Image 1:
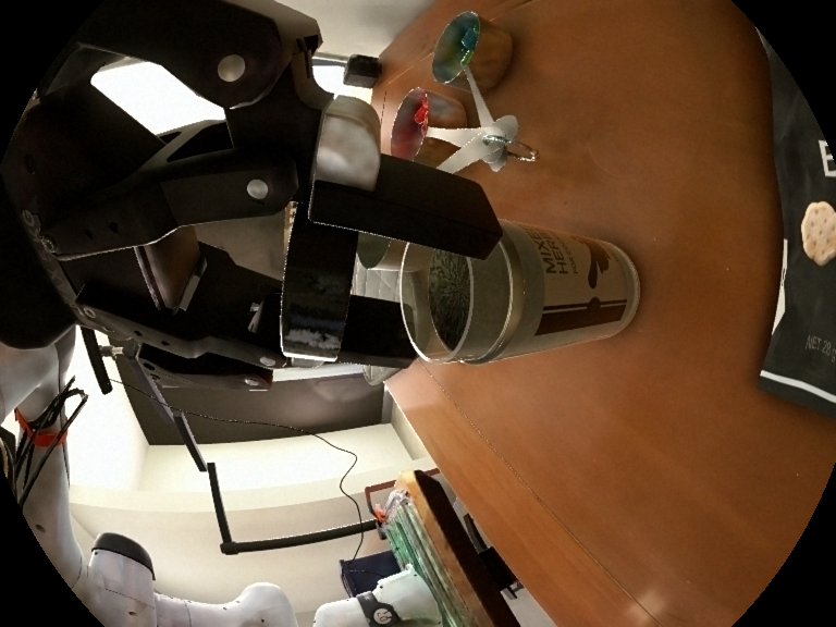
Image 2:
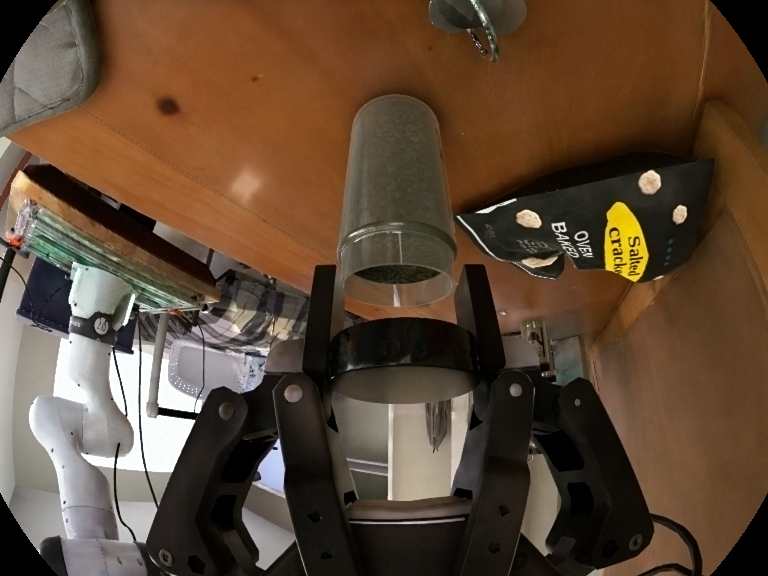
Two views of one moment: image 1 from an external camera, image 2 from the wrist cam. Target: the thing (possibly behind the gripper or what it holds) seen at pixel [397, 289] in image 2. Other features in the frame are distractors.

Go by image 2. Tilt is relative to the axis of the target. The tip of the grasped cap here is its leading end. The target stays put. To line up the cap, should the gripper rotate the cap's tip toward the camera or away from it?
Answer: Rotate the tip 11° toward the camera.

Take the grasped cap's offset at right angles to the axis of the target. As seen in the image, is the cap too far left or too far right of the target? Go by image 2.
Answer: Too far right

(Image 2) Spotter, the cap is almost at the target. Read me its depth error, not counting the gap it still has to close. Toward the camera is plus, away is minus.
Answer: +5.4 mm

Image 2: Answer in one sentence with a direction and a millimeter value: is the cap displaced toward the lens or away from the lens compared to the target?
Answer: It is displaced 5.4 mm toward the lens.

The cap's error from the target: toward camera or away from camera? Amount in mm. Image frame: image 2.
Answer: Toward camera, 5.4 mm.
